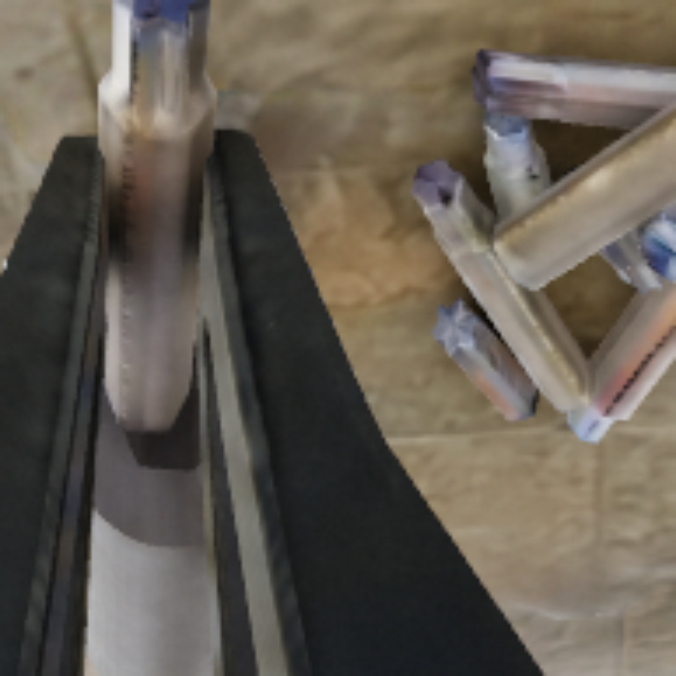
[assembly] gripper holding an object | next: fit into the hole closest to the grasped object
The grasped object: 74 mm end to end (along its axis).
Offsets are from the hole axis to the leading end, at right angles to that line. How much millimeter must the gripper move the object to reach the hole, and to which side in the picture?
3 mm to the right
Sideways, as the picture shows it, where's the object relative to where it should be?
Too far left
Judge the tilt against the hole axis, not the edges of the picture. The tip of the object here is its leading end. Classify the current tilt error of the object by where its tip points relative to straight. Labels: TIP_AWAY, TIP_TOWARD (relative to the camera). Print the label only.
TIP_AWAY
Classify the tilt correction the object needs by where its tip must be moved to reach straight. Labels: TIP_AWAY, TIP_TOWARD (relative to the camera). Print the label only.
TIP_TOWARD
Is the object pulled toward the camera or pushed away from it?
pushed
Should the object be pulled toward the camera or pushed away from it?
pulled
